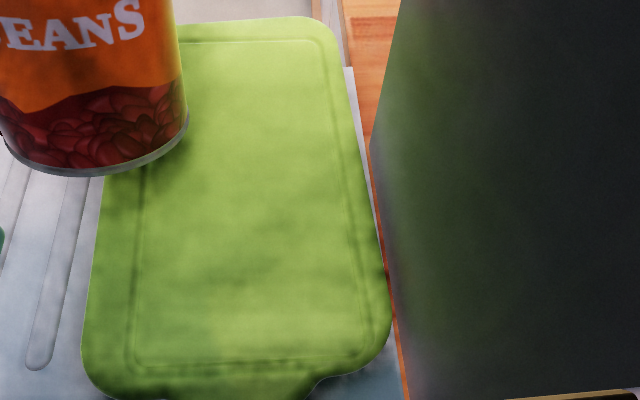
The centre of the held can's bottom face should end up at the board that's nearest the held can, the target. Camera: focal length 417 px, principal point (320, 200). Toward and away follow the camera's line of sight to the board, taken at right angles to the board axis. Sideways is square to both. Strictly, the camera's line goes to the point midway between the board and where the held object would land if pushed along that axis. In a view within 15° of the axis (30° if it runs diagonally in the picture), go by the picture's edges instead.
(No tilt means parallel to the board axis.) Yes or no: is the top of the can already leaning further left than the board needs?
no

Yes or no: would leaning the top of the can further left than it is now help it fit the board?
yes

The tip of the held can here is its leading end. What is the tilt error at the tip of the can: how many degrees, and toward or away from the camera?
11° toward the camera

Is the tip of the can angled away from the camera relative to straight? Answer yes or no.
no

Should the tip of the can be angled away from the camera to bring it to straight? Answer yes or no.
yes

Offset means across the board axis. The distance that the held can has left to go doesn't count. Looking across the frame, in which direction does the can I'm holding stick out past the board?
To the left.

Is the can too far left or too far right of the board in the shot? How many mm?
Left, 27 mm

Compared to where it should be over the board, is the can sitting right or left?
left

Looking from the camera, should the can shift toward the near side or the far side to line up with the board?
Near side

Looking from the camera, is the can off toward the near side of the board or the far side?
Far side

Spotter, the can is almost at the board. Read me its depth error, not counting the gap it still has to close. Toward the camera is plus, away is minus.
-23 mm
